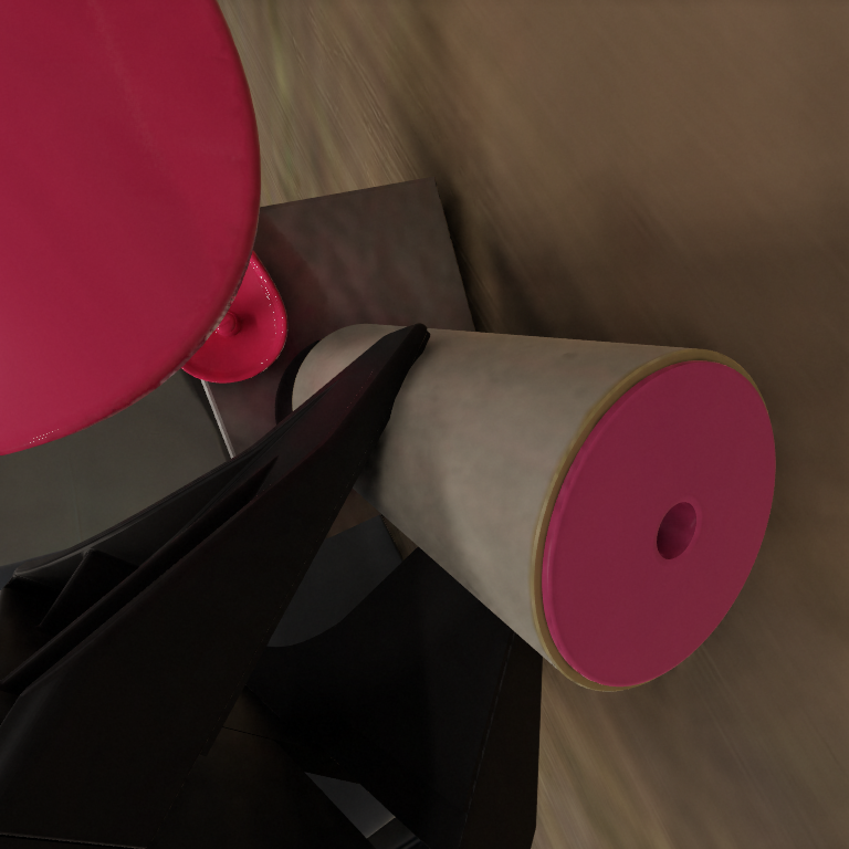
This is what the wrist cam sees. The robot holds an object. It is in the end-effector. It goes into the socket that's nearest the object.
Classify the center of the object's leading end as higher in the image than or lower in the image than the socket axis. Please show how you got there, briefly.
Leading end at (365, 399), socket at (352, 409)
Gap along the axis ≈ 6.4 mm
Pushed straight in, it lands at (358, 398)
Its miss has a component of 11.5 px up in the image
Scale that way ≈ 3.33 px/mm
Offset = 11.5 / 3.33 = 3.5 mm
Answer: higher
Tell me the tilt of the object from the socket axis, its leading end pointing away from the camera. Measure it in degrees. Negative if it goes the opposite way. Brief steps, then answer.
Leading end at (365, 399)
50 mm back along its center line: (456, 437)
If it were straight, that would be at (446, 404)
The difference has a component of 15.0 px farther from the camera
At about 4.34 px/mm, that's 15.0 / 4.34 = 3.5 mm
Its back end leans asin(3.5 / 50) = 4° that way, so its leading end points closer to the camera
Answer: -4
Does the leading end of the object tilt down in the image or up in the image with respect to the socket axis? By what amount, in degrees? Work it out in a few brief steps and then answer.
Leading end at (365, 399)
50 mm back along its center line: (456, 437)
If it were straight, that would be at (446, 404)
The difference has a component of 32.1 px down in the image
At about 4.94 px/mm, that's 32.1 / 4.94 = 6.5 mm
Its back end leans asin(6.5 / 50) = 7° that way, so its leading end points up in the image
Answer: up, 7 degrees
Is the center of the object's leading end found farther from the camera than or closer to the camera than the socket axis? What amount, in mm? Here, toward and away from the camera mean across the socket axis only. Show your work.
Leading end at (365, 399), socket at (352, 409)
Gap along the axis ≈ 6.4 mm
Pushed straight in, it lands at (358, 398)
Its miss has a component of 5.0 px farther from the camera
Scale that way ≈ 3.2 px/mm
Offset = 5.0 / 3.2 = 1.6 mm
Answer: farther, 1.6 mm
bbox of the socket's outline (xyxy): [275, 333, 420, 484]
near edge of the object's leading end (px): (291, 392)
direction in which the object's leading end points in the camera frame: [-0.47, -0.20, 0.86]
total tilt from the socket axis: 8 degrees
